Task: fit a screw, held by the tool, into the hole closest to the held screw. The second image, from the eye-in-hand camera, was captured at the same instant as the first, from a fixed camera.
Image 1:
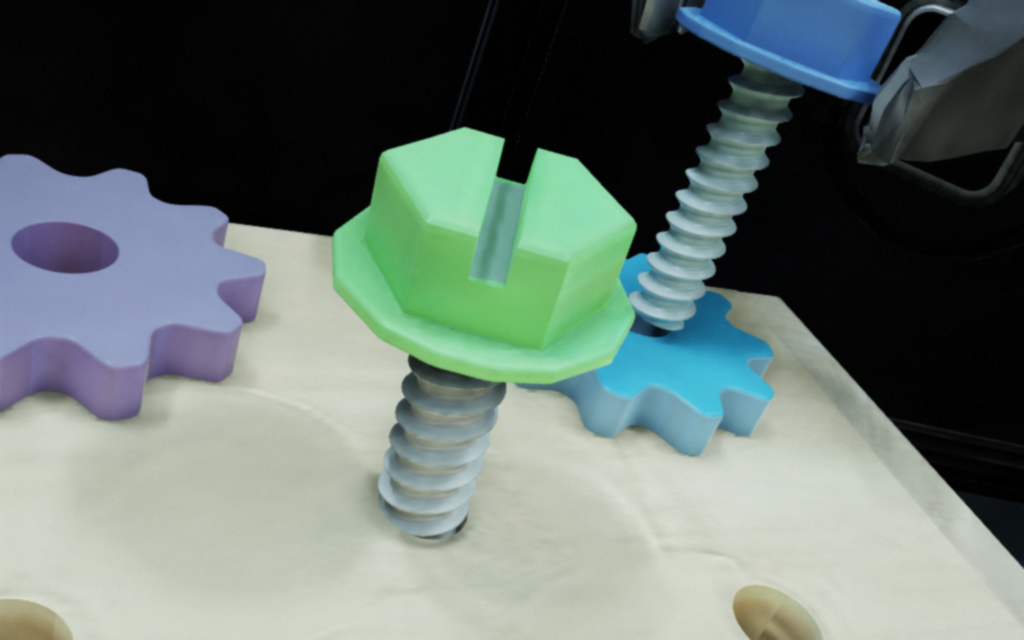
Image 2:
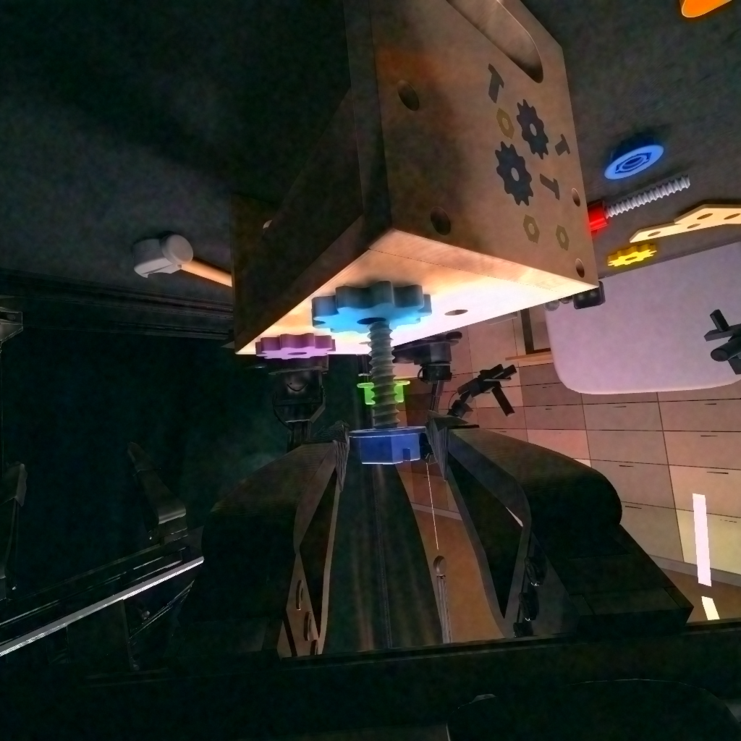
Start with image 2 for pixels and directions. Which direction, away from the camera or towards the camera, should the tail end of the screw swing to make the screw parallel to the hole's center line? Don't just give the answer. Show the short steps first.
If it were straight, the screw would be seen about 77° from end-on
It's seen about 73° from end-on
Its tail end leans 77 - 73 = 4° towards the camera, so its leading end points away from the camera
Answer: Away

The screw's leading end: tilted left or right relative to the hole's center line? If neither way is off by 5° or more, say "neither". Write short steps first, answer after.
Leading end at (378, 324)
50 mm back along its center line: (386, 436)
If it were straight, that would be at (388, 435)
The difference has a component of 2.2 px left
At about 2.3 px/mm, that's 2.2 / 2.3 = 1.0 mm
Its tail end leans asin(1.0 / 50) = 1° that way, so its leading end points right
Answer: neither
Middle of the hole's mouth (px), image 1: (636, 314)
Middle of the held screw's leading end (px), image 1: (653, 315)
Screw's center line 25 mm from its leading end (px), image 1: (714, 186)
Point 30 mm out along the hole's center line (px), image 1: (706, 162)
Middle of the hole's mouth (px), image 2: (371, 321)
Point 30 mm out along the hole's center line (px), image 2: (377, 387)
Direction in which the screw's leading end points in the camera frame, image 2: [-0.07, -0.99, 0.15]
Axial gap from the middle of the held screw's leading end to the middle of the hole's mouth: 1.6 mm
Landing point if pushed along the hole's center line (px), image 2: (377, 320)
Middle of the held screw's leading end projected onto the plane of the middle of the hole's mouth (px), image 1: (650, 322)

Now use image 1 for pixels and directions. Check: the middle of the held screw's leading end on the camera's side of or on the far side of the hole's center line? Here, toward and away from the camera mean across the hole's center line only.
Camera's side
